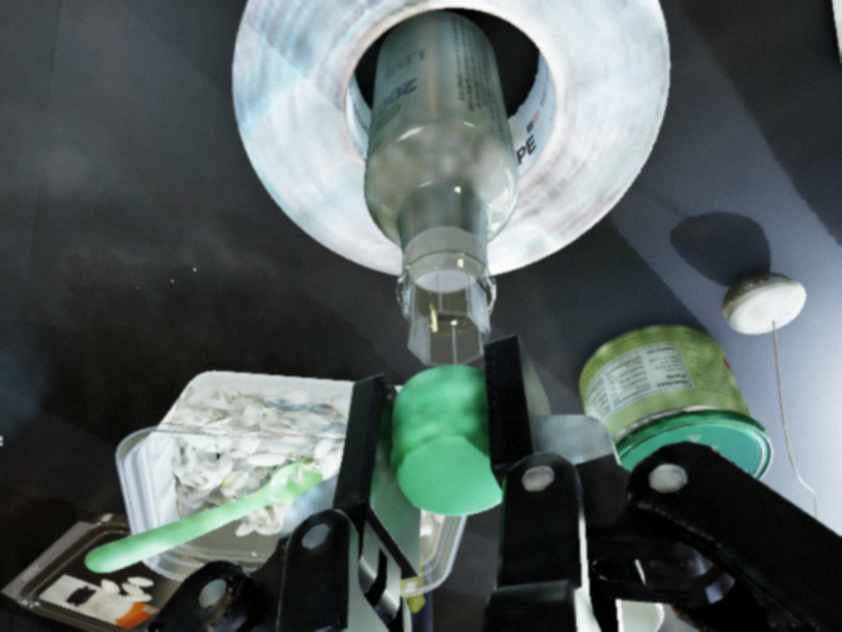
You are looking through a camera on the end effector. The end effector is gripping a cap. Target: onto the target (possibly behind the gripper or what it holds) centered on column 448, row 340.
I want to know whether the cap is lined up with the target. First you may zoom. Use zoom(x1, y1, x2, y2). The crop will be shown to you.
zoom(320, 200, 620, 500)
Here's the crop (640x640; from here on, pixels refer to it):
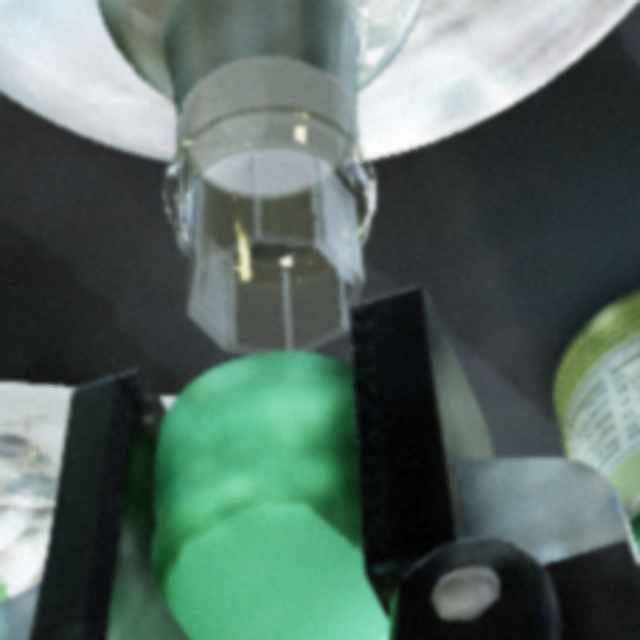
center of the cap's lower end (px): (283, 445)
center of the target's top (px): (274, 298)
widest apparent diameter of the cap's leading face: 253 px
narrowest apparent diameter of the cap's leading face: 183 px
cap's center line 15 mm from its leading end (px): (289, 560)
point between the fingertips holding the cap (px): (282, 407)
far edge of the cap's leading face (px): (287, 533)
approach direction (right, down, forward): [0.00, -0.67, 0.74]
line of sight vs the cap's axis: 44°
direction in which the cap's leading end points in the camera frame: [0.00, -0.59, 0.80]
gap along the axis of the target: 0.0249 m
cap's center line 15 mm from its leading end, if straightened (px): (289, 570)
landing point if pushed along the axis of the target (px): (275, 275)
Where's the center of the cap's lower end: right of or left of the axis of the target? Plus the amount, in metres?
right, 0.0002 m
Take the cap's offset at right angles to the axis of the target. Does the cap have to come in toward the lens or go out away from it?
out
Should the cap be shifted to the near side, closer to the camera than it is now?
No
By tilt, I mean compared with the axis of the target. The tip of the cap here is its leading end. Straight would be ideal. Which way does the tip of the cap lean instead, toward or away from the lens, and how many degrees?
Away from the lens, 6°
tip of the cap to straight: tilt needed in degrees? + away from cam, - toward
-6°
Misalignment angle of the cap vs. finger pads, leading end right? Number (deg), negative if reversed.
0
